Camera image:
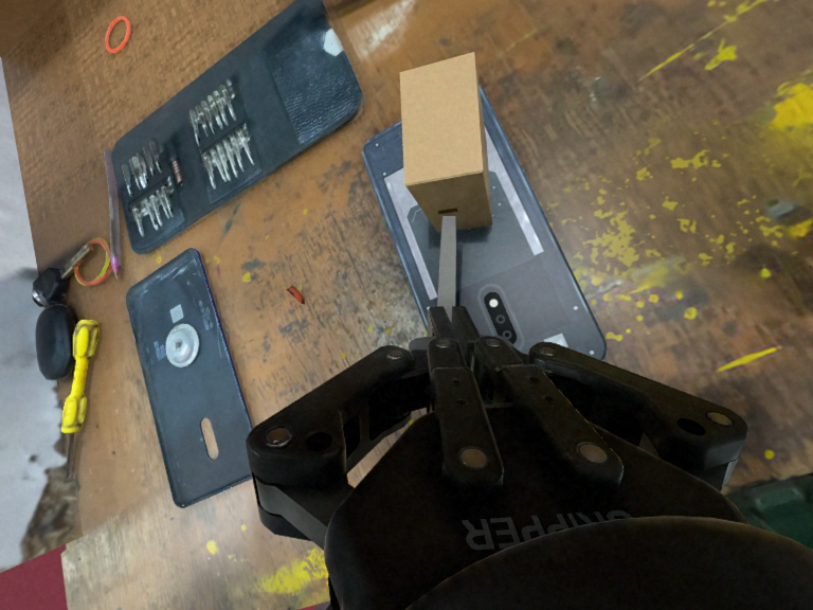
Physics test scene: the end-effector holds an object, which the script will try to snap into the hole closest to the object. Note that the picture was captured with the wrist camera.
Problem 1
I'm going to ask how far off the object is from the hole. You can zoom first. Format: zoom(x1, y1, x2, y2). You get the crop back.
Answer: zoom(380, 150, 520, 290)
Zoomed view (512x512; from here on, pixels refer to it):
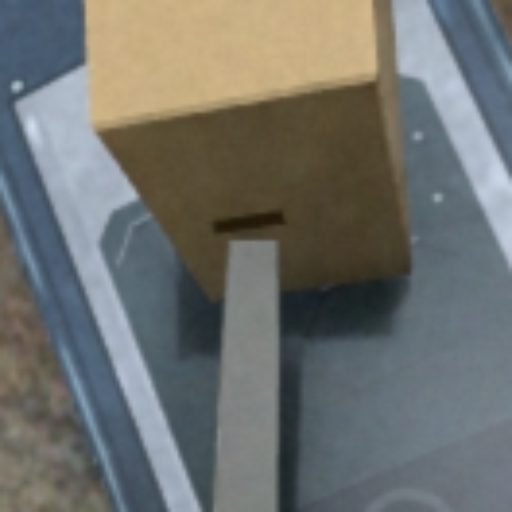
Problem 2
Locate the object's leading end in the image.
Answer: (252, 240)
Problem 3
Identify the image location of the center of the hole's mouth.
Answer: (247, 222)
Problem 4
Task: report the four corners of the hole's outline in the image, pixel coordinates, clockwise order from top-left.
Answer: (207, 221), (281, 210), (286, 223), (214, 234)
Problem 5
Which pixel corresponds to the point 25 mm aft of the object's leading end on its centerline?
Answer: (247, 443)
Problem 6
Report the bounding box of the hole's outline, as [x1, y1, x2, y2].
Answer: [207, 210, 286, 234]
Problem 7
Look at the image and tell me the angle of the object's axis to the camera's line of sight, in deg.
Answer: 89 degrees
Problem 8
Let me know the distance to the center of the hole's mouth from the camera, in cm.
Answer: 17.2 cm
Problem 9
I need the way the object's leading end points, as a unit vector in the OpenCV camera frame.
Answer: [0.00, -0.97, -0.23]
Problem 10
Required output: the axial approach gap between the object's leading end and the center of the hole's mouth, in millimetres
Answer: 4.9 mm
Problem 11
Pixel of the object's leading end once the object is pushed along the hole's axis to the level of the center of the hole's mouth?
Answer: (250, 202)
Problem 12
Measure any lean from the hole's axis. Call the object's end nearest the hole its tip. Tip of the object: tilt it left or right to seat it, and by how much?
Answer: Left by 5°
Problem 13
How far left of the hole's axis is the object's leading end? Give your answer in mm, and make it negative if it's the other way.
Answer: -0.6
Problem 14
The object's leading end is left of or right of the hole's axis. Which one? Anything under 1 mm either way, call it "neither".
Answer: neither
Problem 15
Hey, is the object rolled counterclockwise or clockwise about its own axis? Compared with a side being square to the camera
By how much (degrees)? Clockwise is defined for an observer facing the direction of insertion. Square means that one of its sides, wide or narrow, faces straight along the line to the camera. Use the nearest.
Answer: Hard to tell from this view: probably between 23 degrees clockwise and 7 degrees counterclockwise. I'd look again from closer, or from another side.
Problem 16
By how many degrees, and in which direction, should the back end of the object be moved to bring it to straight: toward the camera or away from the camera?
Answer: 20°, toward the camera
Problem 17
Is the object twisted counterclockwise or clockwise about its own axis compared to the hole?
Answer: clockwise
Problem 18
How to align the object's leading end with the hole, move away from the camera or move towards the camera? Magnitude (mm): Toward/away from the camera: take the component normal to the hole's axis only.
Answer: away, 6.3 mm
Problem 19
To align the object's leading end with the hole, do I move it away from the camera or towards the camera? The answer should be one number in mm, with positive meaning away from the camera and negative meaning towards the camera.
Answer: 6.3
